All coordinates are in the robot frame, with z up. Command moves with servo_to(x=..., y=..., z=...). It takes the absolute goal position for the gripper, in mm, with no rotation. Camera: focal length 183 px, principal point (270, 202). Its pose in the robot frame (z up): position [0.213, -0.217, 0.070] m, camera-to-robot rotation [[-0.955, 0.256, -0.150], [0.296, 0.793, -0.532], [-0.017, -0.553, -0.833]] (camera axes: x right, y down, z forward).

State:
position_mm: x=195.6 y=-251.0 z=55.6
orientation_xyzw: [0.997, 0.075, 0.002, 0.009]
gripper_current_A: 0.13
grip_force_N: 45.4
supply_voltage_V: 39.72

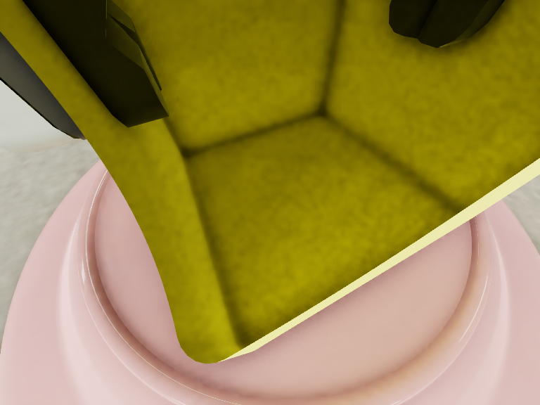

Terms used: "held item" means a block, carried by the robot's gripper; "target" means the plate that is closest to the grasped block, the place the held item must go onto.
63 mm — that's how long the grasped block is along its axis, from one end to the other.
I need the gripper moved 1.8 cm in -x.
servo_to(x=177.6, y=-251.0, z=55.6)

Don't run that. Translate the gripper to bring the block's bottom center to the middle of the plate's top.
servo_to(x=198.1, y=-263.8, z=50.7)
